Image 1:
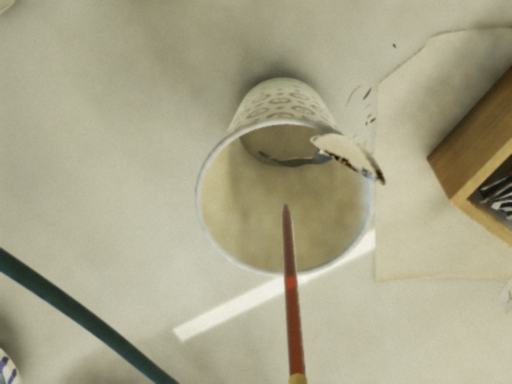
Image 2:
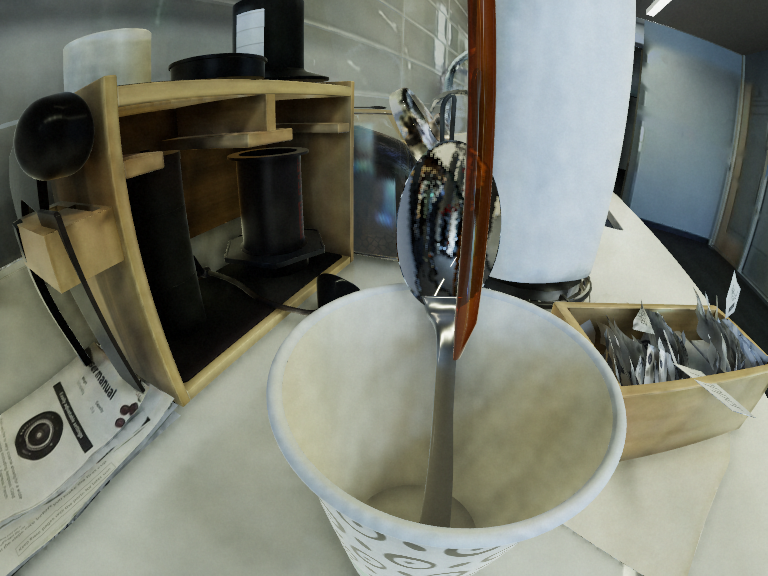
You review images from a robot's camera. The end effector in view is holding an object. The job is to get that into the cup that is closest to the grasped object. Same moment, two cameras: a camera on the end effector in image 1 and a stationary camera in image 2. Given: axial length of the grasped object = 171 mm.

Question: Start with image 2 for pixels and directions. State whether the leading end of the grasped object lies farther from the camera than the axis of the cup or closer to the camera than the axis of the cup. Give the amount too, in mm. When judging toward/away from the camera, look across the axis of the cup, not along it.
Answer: farther, 0.3 mm

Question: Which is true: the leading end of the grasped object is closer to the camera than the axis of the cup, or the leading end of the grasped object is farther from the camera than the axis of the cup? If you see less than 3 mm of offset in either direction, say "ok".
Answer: ok

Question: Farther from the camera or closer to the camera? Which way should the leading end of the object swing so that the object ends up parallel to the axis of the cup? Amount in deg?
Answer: farther, 3.1 deg

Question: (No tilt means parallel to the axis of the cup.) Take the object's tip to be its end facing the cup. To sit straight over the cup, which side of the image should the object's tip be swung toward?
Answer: Left

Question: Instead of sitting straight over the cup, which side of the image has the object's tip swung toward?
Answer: Right
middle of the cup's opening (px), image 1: (285, 203)
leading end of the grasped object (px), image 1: (285, 205)
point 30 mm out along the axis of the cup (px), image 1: (286, 236)
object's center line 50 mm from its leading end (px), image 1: (289, 256)
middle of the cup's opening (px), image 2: (455, 365)
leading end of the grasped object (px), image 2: (457, 358)
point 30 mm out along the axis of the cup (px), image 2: (476, 248)
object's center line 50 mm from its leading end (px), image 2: (475, 135)
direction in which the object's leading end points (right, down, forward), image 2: [0.00, 0.91, 0.42]
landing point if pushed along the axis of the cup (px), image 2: (456, 364)
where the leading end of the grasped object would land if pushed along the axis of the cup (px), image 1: (285, 203)

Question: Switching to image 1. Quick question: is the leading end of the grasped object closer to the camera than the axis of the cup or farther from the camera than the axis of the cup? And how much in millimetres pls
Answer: closer, 0.1 mm
